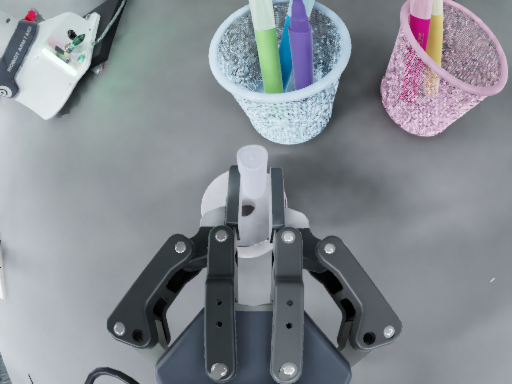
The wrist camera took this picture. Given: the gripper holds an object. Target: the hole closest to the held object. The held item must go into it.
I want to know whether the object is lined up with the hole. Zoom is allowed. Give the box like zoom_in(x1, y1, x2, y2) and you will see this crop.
zoom_in(190, 130, 300, 240)
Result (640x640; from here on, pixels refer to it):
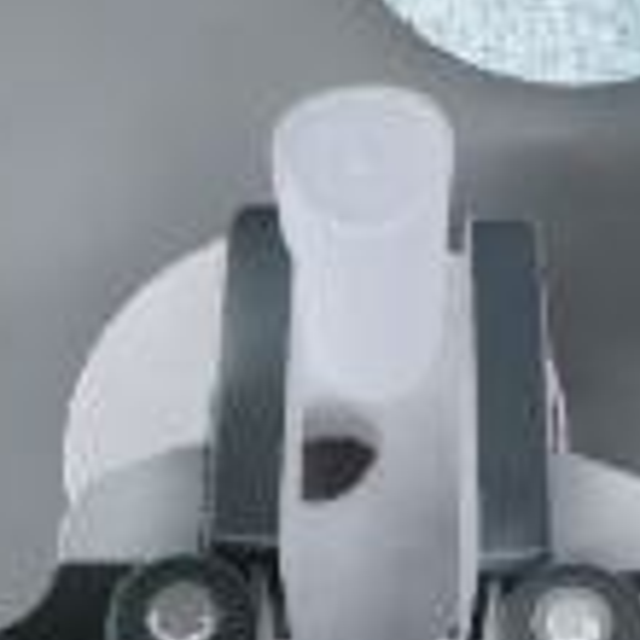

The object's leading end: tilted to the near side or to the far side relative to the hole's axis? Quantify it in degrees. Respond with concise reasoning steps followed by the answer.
If it were straight, the object would be seen about 28° from end-on
It's seen about 27° from end-on
Its tail end leans 28 - 27 = 1° to the near side, so its leading end points to the far side
Answer: far side, 1 degree

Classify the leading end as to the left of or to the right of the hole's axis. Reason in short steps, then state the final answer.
Leading end at (369, 333), hole at (312, 431)
Gap along the axis ≈ 20.7 mm
Pushed straight in, it lands at (377, 415)
Its miss has a component of 67.2 px right
Scale that way ≈ 8.43 px/mm
Offset = 67.2 / 8.43 = 8.0 mm
Answer: right
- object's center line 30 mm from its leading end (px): (364, 178)
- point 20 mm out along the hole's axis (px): (296, 355)
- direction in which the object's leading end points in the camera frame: [0.01, 0.43, 0.90]
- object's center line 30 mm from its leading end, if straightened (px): (353, 173)
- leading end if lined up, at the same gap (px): (296, 352)
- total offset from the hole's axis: 8.0 mm
